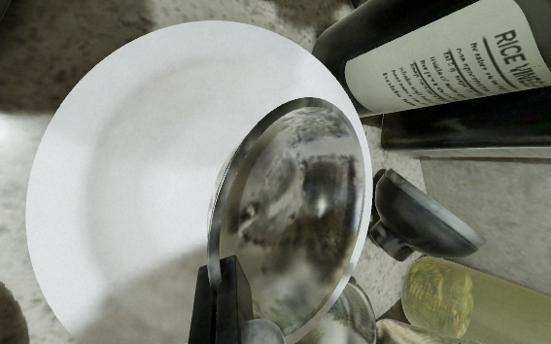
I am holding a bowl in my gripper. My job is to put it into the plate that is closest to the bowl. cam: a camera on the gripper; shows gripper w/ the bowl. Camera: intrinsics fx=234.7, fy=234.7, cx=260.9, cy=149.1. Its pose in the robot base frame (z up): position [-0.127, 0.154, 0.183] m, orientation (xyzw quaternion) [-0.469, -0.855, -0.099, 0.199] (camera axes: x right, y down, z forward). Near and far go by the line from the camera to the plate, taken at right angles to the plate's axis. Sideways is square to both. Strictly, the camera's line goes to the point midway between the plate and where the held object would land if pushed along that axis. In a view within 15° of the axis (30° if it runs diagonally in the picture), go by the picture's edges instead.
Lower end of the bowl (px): [268, 199]
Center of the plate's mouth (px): [253, 194]
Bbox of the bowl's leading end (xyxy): [213, 137, 307, 263]
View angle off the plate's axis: 26°
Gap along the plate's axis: 21 mm
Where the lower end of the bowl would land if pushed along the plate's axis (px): [254, 194]
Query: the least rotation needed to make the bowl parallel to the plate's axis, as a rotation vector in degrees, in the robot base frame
[17, 3, 0]
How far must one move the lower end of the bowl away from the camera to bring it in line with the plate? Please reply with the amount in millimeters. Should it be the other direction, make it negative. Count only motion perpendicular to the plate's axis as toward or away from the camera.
-1
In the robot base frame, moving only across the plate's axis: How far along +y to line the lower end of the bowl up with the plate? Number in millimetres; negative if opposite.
-1
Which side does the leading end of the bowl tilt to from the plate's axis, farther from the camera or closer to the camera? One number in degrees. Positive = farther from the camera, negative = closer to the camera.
-17
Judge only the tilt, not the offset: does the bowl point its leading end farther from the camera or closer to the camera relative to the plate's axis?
Closer
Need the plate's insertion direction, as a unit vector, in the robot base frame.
[0.00, 0.00, -1.00]
